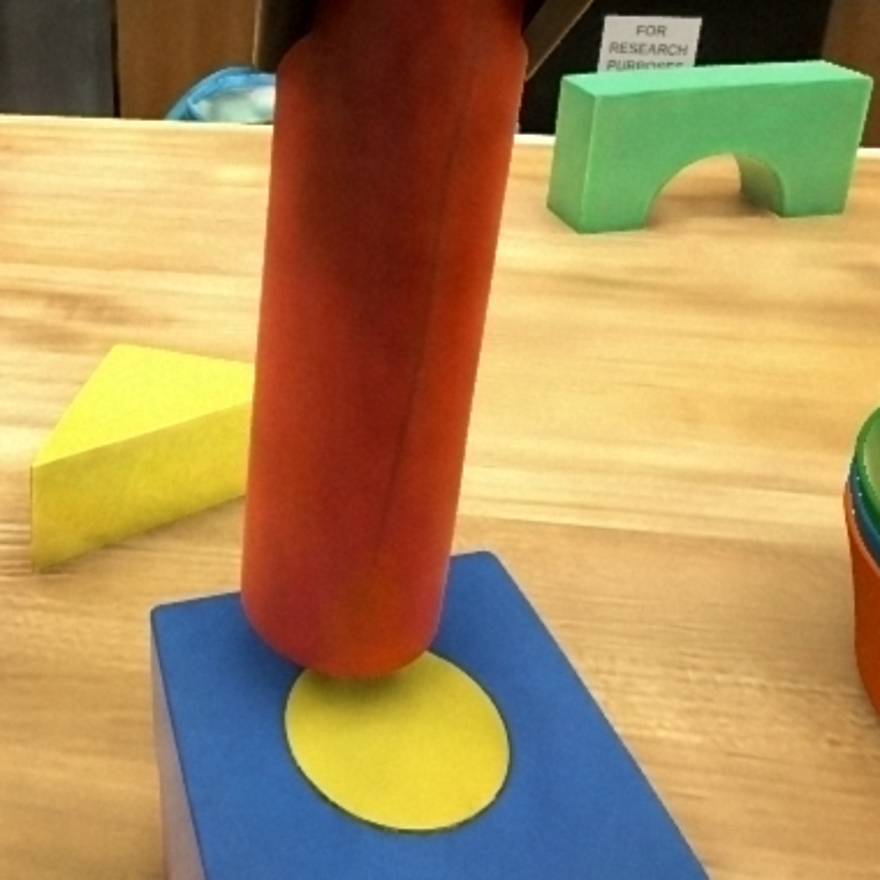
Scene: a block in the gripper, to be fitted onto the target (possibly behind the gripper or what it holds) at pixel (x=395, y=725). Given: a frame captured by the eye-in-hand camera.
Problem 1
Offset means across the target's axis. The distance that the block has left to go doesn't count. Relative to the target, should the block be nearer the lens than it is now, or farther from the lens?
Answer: Nearer

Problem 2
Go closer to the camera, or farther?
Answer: Closer.

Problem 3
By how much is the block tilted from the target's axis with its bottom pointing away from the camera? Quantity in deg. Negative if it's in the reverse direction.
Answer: 1

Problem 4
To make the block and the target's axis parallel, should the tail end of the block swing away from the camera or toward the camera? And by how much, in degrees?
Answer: Away, 1°

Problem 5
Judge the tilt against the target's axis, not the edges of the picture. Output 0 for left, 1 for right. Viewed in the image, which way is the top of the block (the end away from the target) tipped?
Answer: 1
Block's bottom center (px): [338, 598]
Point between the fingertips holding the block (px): [387, 23]
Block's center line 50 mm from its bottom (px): [364, 375]
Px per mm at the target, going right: 5.9
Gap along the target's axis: 10.2 mm
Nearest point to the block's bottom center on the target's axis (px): [399, 681]
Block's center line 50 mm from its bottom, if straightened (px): [348, 369]
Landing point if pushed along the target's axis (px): [336, 640]
